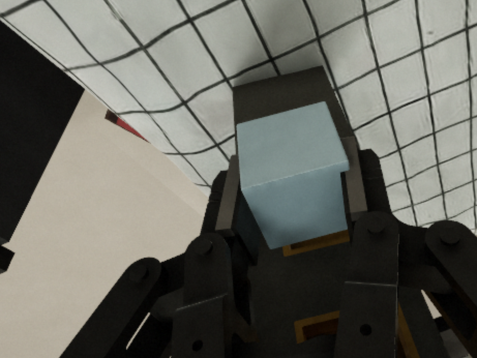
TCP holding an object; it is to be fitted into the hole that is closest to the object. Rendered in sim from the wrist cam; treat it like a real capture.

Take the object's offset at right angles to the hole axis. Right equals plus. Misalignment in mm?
-5.4 mm
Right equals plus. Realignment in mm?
5.4 mm
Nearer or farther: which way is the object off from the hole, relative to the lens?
Nearer
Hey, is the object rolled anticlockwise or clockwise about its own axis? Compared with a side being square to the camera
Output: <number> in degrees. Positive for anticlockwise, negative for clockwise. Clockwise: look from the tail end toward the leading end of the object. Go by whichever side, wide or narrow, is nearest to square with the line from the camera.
-3
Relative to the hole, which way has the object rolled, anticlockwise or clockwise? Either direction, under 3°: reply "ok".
ok
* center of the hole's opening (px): [319, 211]
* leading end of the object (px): [306, 204]
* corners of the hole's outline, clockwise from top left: [279, 194], [346, 178], [365, 231], [289, 250]
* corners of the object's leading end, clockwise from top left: [261, 185], [337, 166], [358, 227], [270, 250]
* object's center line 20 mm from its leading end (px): [296, 171]
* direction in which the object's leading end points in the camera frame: [0.17, 0.65, 0.74]
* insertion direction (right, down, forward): [0.14, 0.67, 0.73]
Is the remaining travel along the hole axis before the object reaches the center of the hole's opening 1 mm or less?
no
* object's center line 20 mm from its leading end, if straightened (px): [297, 170]
